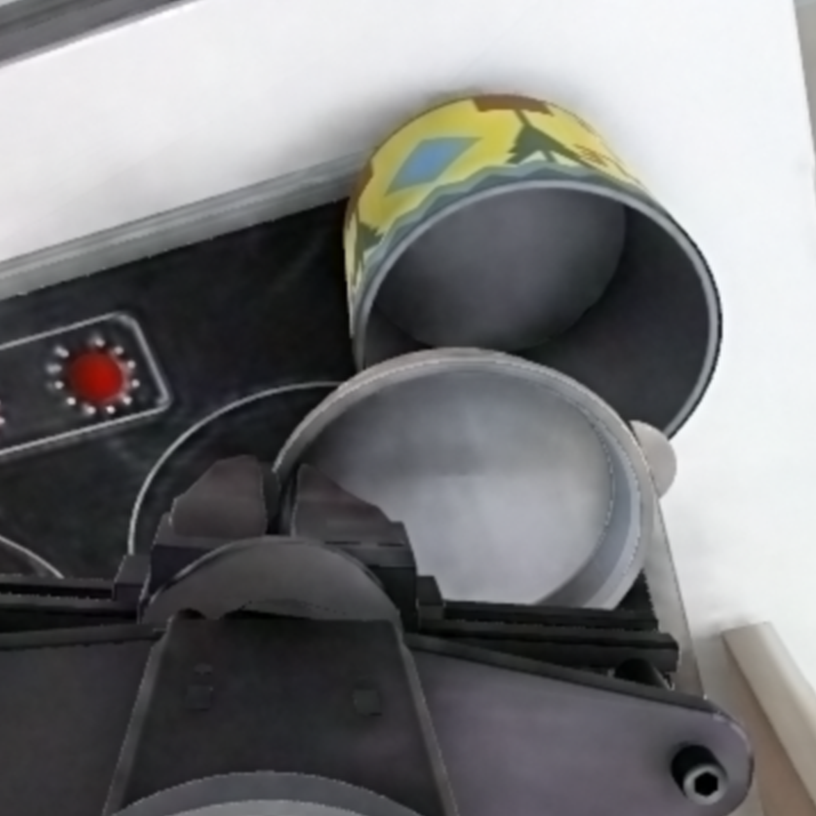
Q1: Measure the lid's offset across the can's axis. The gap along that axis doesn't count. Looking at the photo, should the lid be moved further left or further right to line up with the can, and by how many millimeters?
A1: Further right, 21 mm
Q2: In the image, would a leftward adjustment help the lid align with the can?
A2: No
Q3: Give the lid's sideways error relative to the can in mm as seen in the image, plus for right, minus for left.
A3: -21 mm
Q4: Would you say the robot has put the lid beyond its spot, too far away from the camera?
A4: Yes
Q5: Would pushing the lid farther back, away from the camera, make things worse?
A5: Yes
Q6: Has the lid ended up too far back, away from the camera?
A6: Yes
